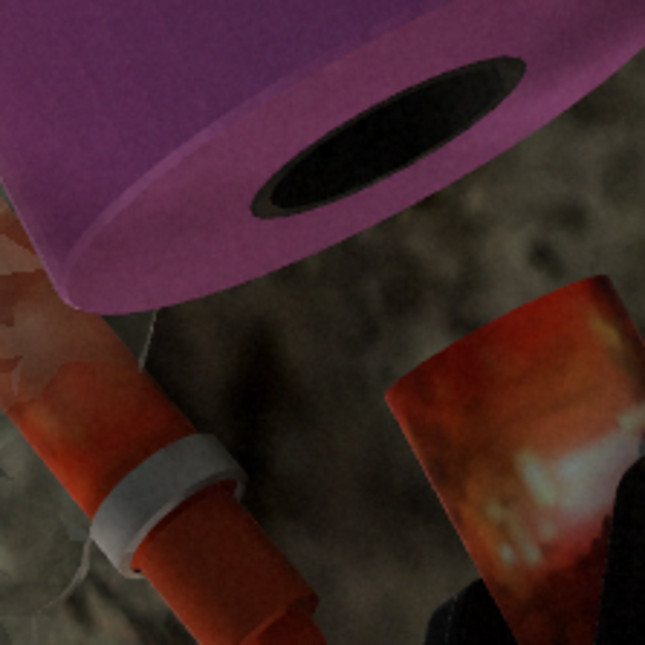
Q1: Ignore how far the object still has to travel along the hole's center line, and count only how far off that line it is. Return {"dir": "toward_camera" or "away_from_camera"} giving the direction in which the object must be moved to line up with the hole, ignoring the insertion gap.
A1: {"dir": "toward_camera"}
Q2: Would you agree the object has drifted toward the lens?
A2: No
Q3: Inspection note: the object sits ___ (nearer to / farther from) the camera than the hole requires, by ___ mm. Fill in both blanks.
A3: Farther from, 2.5 mm
